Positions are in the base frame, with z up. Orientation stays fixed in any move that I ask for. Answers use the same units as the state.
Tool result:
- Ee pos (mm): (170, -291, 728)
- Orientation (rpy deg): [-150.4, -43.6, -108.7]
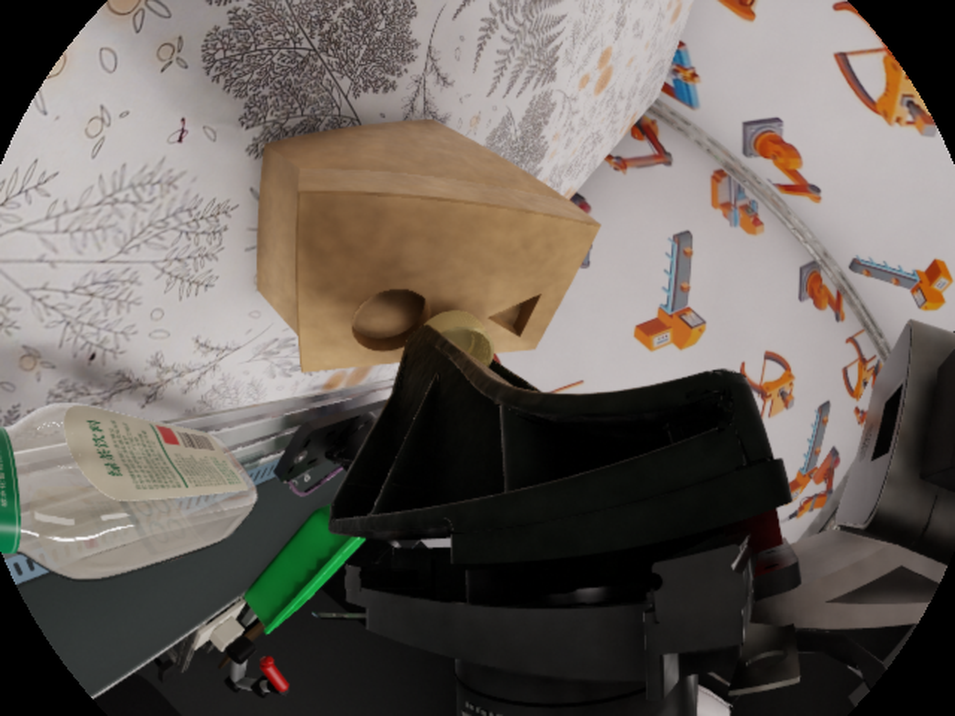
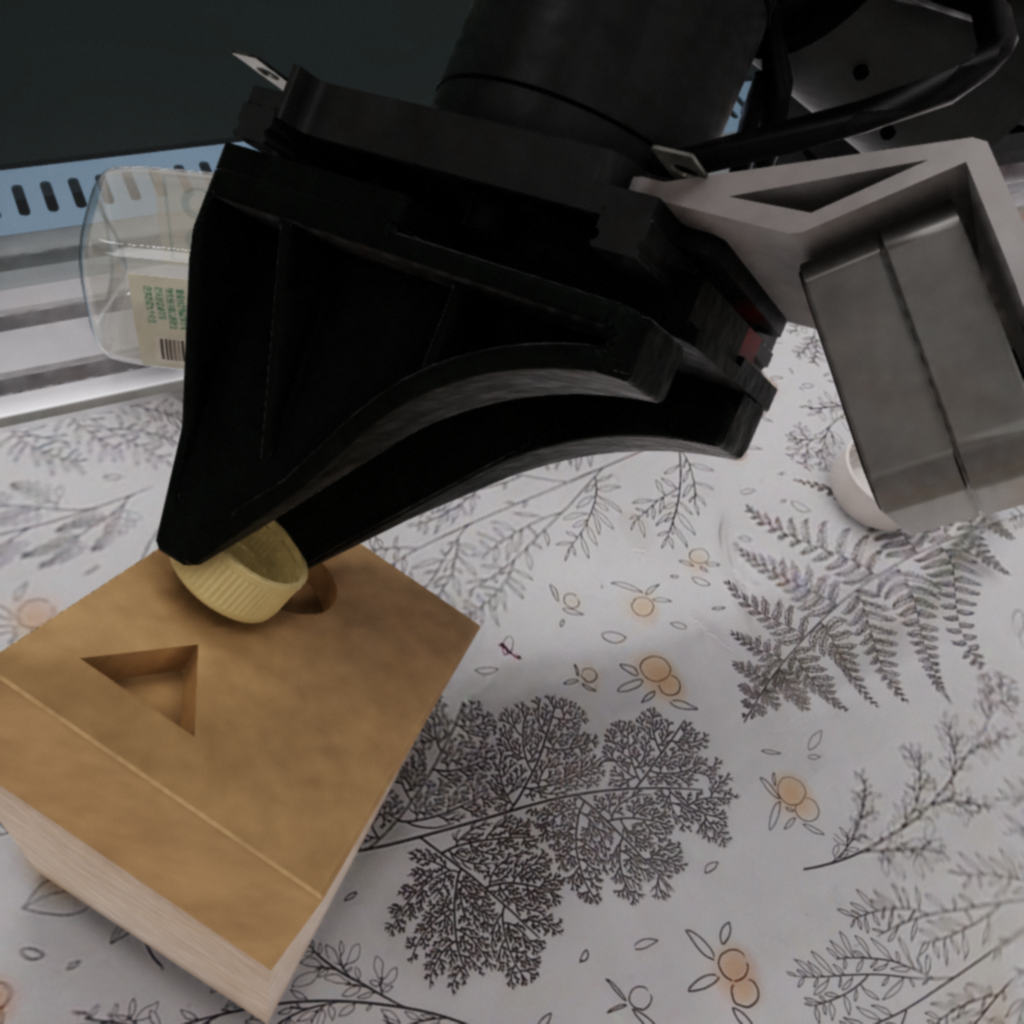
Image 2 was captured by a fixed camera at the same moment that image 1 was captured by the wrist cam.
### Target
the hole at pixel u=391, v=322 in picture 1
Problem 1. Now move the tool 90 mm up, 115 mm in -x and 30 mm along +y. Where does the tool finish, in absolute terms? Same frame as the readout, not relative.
(55, -261, 818)
